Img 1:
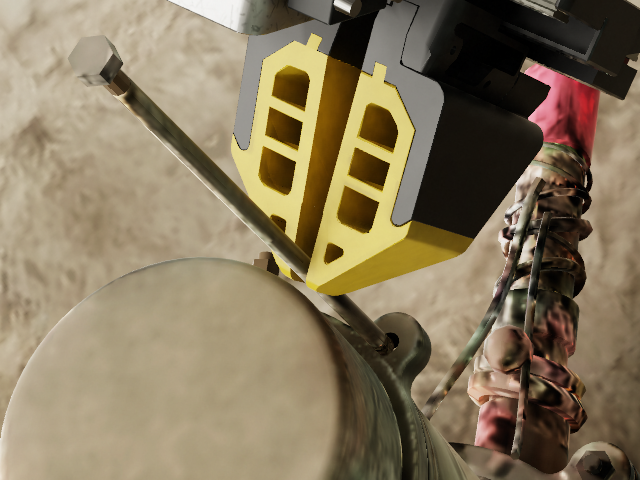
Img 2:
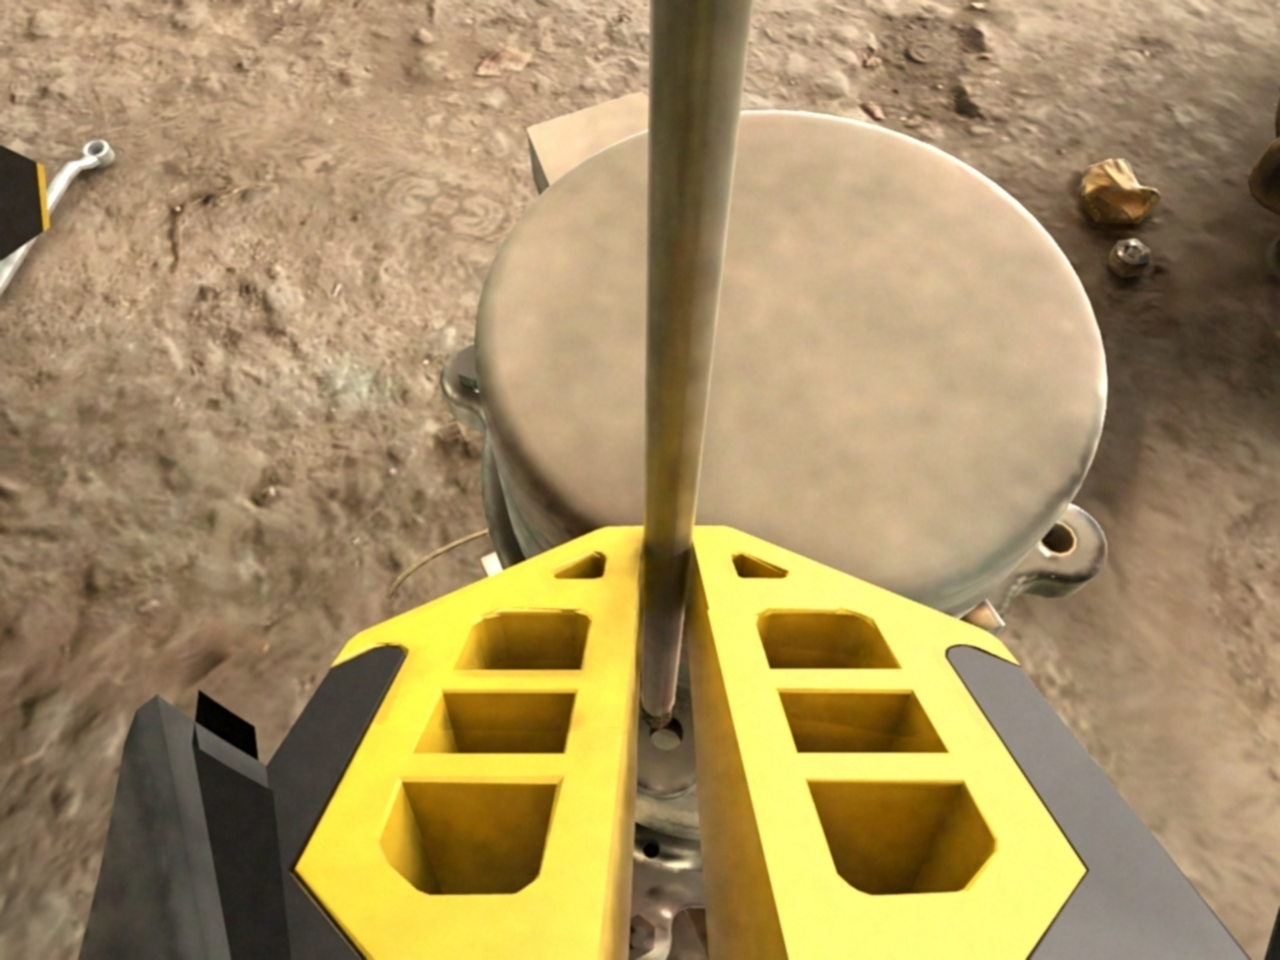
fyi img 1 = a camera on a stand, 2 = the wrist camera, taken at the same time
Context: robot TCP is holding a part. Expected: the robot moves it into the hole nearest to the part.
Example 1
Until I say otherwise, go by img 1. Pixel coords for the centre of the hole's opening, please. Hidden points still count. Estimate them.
(389, 342)
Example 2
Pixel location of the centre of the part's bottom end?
(385, 347)
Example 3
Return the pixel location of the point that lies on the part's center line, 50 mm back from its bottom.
(321, 283)
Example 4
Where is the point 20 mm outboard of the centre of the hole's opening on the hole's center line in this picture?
(366, 314)
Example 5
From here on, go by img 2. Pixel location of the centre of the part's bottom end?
(657, 714)
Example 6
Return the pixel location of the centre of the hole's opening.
(666, 732)
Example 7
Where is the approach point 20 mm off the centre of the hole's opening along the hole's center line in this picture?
(669, 702)
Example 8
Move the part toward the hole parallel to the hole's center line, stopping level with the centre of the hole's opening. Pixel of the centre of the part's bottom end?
(656, 718)
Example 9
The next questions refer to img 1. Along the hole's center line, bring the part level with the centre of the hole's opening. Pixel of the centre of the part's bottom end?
(389, 351)
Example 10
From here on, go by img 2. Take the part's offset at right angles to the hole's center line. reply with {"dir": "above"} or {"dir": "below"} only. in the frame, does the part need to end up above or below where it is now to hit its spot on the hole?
{"dir": "below"}
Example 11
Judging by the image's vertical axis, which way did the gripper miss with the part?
Up
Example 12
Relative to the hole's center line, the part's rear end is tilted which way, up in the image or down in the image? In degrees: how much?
Up, 3 deg
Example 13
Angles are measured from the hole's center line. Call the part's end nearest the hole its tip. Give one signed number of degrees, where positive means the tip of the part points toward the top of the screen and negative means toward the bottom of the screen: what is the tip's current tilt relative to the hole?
-3
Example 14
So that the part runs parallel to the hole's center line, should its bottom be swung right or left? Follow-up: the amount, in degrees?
0 deg
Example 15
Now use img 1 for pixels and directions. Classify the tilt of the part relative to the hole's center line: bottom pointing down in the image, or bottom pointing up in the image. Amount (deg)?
Up, 2 deg
